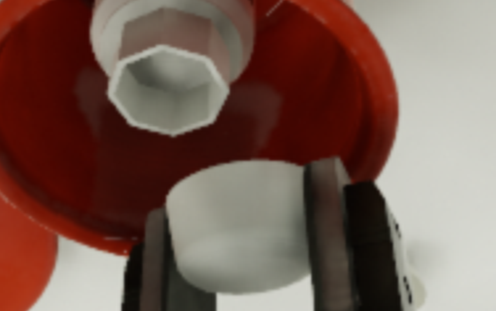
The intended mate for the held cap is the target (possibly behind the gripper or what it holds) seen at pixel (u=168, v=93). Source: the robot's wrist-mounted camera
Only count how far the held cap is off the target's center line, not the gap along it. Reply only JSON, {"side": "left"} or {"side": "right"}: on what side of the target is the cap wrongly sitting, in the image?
{"side": "right"}

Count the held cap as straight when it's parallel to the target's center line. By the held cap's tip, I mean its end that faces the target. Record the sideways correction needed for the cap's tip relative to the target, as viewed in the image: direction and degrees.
Right, 7°

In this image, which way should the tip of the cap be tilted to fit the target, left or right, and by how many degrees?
Right, 7 degrees

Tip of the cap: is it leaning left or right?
Left.

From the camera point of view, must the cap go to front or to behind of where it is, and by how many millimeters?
To front, 9.4 mm

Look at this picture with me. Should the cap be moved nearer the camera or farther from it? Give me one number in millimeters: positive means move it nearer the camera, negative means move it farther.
+9.4 mm

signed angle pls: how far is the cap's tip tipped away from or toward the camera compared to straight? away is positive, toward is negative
-12°

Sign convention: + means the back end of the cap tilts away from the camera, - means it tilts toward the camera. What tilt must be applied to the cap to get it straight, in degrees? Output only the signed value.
-12
